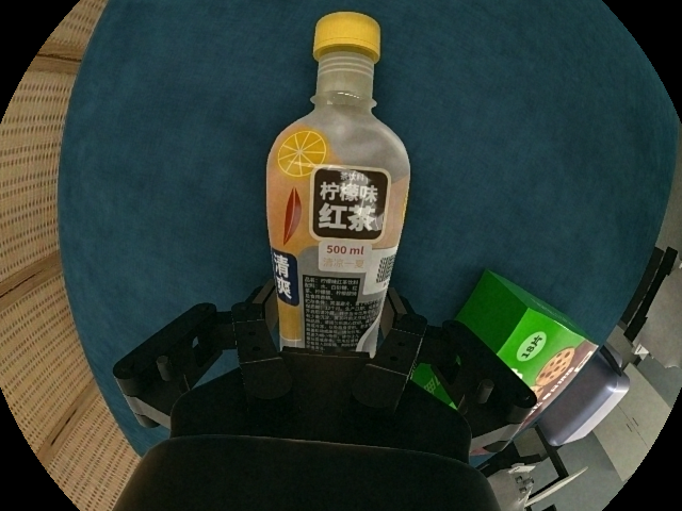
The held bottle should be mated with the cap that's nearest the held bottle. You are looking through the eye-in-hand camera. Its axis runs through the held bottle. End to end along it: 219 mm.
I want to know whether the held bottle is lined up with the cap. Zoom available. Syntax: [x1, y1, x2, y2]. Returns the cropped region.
[200, 0, 500, 300]
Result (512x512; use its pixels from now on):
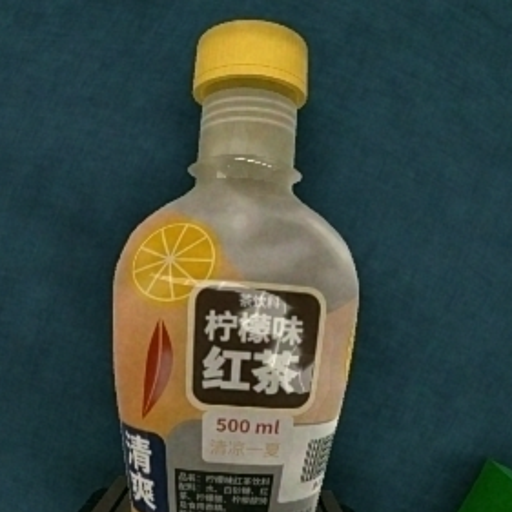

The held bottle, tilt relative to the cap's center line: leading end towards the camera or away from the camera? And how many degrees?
away, 1°

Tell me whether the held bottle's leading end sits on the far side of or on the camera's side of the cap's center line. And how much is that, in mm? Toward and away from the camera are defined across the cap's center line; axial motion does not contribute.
far side, 1.7 mm

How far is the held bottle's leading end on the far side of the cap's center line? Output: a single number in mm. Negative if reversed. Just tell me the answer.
1.7

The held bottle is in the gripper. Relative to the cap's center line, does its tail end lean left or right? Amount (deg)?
left, 1°

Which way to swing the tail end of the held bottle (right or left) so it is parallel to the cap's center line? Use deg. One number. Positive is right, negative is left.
1

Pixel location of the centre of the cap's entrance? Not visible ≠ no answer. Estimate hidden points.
(249, 97)

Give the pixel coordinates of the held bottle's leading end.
(249, 107)

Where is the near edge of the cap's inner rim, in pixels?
(250, 77)

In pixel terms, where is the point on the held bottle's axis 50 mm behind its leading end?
(237, 276)

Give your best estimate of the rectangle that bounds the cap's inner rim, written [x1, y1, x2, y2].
[201, 77, 298, 114]

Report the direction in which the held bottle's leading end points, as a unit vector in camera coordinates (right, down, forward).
[0.07, -0.94, -0.34]

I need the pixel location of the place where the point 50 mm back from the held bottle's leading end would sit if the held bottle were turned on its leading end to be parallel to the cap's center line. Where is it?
(241, 276)

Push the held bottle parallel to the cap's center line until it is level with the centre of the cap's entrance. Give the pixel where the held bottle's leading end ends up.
(250, 100)
